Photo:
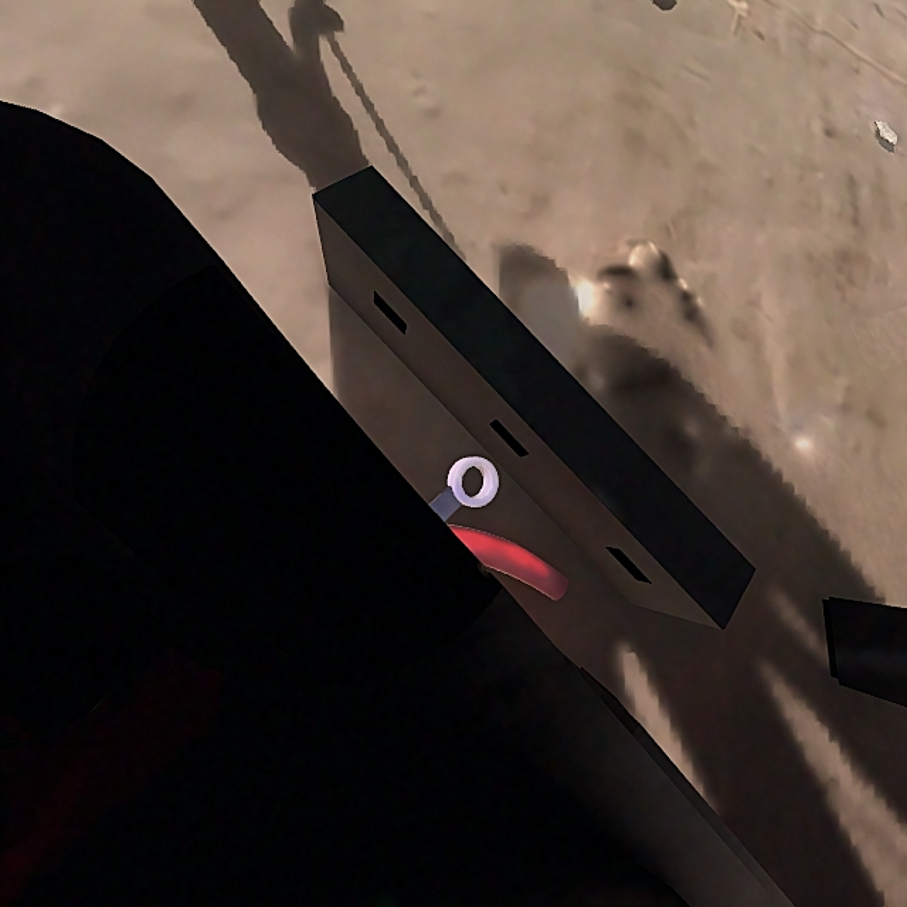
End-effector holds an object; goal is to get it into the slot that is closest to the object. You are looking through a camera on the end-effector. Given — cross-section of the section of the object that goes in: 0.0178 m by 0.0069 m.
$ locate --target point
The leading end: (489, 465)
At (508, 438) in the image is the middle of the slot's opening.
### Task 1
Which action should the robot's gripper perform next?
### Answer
Swing the object's rear end 4 deg closer to the camera, pivoting on its leading end. Twist it 12 deg counterclockwise, as seen from its rear end. Move the object 2.0 mm left and 2.7 mm farther from the camera. Then push it straight in.
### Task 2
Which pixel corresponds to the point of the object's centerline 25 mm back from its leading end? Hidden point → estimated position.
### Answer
(440, 512)
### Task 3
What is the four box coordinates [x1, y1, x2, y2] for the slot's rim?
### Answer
[488, 418, 529, 458]
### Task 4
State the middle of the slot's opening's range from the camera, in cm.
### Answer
13.0 cm
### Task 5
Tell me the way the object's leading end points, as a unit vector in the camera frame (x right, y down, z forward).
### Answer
[0.71, -0.66, 0.25]
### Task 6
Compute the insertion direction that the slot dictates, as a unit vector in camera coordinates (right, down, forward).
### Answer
[0.69, -0.65, 0.32]
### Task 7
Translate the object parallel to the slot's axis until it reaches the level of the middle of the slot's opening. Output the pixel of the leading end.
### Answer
(514, 440)
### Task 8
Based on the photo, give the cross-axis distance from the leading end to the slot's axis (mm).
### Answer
3.3 mm
